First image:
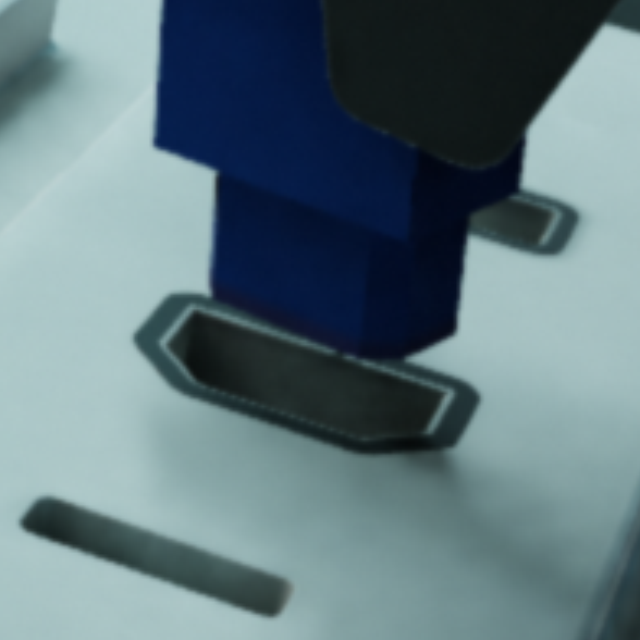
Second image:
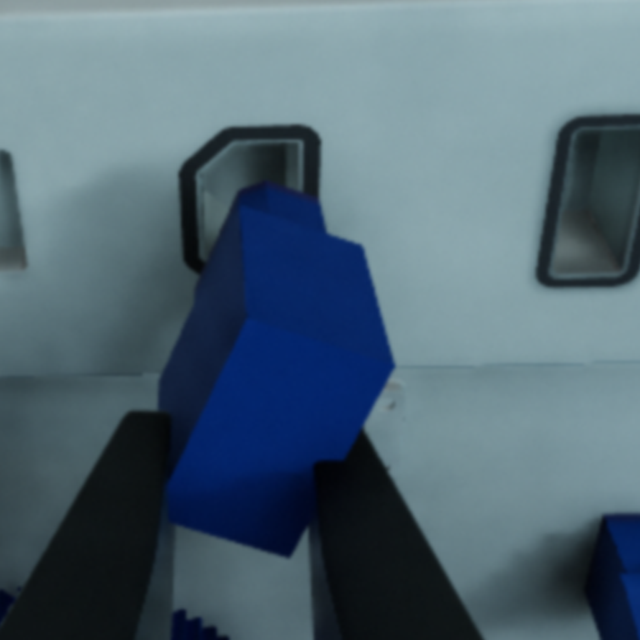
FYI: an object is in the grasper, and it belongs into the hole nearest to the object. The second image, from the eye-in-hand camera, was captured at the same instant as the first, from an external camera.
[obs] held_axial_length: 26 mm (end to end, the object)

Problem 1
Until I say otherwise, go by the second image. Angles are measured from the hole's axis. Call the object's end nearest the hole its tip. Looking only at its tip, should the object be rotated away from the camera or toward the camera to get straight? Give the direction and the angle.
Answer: Toward the camera, 8°
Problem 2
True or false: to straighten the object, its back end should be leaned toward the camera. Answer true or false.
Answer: false
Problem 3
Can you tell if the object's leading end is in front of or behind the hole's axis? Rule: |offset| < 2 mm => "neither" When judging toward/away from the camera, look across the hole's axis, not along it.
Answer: neither
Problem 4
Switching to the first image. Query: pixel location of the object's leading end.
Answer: [321, 310]
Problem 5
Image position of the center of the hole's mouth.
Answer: [300, 378]
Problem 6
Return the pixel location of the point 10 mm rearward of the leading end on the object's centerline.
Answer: [333, 172]
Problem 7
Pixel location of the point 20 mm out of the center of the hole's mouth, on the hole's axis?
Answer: [367, 111]
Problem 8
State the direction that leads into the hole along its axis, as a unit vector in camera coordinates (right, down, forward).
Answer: [-0.17, 0.85, 0.49]
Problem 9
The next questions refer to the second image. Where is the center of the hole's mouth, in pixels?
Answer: [249, 215]
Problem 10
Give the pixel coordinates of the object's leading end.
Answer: [252, 252]
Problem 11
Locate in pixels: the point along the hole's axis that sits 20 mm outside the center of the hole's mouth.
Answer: [262, 362]
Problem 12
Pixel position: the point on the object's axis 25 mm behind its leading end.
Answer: [268, 433]
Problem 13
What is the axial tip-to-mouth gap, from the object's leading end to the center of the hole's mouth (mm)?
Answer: 5.4 mm
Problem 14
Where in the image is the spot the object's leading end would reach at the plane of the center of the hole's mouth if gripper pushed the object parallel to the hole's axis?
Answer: [249, 217]
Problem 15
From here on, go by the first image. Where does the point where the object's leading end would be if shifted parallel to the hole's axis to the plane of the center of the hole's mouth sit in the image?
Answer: [303, 379]
